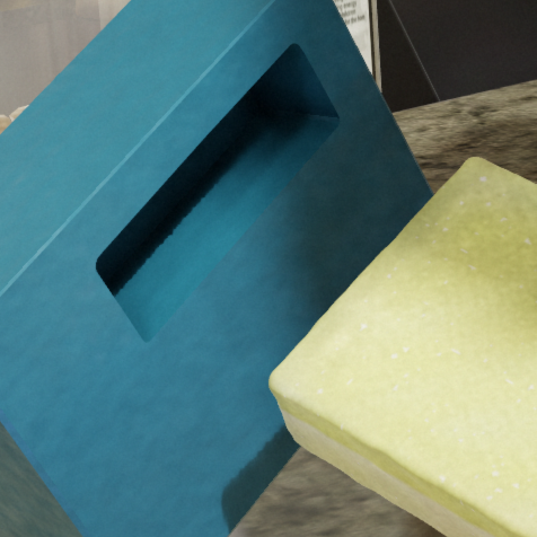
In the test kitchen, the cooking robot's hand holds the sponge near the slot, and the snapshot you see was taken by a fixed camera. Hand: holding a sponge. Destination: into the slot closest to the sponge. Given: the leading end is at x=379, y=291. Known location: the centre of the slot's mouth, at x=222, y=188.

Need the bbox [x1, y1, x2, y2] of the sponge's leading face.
[260, 148, 487, 436]
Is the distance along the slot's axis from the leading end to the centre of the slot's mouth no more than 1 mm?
No
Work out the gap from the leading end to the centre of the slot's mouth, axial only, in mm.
28.2 mm
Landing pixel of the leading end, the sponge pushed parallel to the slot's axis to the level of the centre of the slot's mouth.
x=282, y=271
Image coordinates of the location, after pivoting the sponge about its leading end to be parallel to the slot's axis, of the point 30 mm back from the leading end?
x=492, y=315
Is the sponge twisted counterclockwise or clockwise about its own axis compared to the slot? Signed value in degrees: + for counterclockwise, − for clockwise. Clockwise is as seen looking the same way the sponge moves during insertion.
1.7
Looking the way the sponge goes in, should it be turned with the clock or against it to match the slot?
With it
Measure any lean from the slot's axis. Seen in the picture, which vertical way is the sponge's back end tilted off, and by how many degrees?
Down, 14.4°
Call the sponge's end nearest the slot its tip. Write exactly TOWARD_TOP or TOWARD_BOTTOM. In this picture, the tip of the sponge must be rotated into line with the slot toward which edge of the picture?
TOWARD_BOTTOM
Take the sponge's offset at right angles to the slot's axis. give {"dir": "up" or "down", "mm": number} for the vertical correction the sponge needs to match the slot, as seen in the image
{"dir": "up", "mm": 14.7}
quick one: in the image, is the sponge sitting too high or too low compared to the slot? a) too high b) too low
b
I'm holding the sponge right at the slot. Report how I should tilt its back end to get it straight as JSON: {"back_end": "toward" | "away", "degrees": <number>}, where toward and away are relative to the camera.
{"back_end": "toward", "degrees": 9.6}
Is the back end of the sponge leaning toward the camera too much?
No
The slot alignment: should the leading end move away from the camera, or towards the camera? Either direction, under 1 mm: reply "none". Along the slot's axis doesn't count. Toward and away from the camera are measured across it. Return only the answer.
Towards
